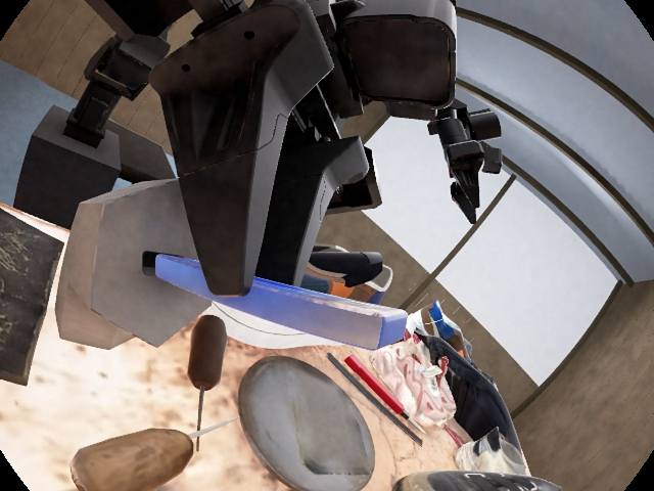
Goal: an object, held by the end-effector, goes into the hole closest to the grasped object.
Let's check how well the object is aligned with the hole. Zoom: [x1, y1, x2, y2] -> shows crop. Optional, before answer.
[60, 120, 370, 430]
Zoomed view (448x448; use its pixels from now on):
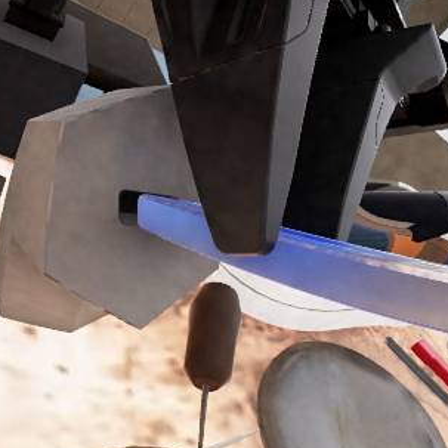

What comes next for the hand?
Roll the object 2° counterclockwise, as seen from its rear end. Then slide it straight in.

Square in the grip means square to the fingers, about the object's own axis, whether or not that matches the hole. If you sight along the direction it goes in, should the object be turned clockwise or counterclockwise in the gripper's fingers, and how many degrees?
Clockwise, 9 degrees

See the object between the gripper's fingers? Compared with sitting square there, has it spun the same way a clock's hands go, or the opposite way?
It has spun the opposite way to a clock's hands, by 9°.

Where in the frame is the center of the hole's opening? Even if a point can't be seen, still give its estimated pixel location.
(151, 210)

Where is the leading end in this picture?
(166, 213)

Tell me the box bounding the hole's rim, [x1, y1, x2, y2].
[118, 189, 180, 228]

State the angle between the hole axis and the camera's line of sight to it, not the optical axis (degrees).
34

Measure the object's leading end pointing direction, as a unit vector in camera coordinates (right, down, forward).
[-0.92, -0.14, 0.37]

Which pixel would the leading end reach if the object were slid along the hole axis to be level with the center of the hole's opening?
(151, 208)

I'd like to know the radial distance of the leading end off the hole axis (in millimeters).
0.5
